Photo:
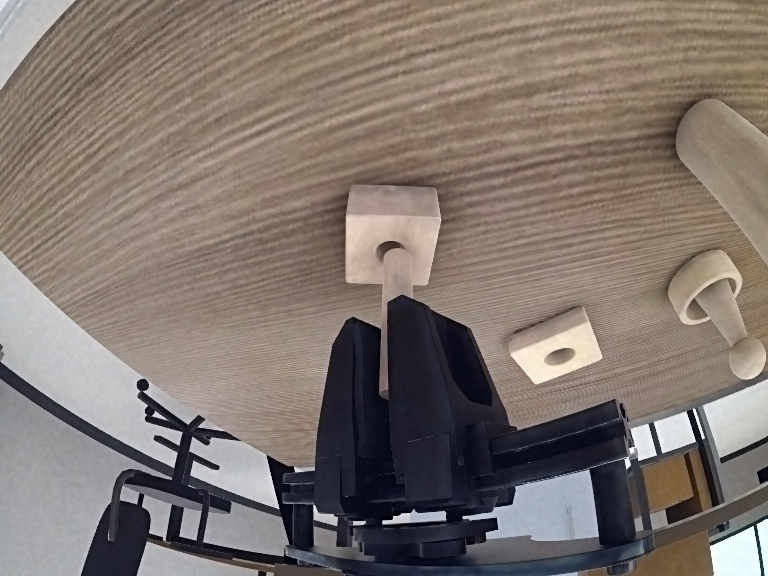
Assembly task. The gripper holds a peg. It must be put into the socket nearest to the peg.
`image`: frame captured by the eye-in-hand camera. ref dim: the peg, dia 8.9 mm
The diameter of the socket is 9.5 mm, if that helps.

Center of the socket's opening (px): (391, 253)
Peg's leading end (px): (397, 256)
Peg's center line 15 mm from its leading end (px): (397, 294)
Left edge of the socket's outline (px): (375, 253)
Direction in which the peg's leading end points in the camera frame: [0.03, -0.79, 0.61]
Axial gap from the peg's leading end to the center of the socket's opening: 1.6 mm
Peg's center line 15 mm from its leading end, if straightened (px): (398, 292)
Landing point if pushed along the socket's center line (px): (397, 253)
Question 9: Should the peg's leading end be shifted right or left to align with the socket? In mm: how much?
Left, 2.1 mm
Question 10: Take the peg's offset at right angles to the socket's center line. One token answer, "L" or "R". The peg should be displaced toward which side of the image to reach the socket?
L
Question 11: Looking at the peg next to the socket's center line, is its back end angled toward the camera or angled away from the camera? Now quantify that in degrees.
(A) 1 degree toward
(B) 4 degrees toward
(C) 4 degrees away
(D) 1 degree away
C
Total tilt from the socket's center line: 4 degrees
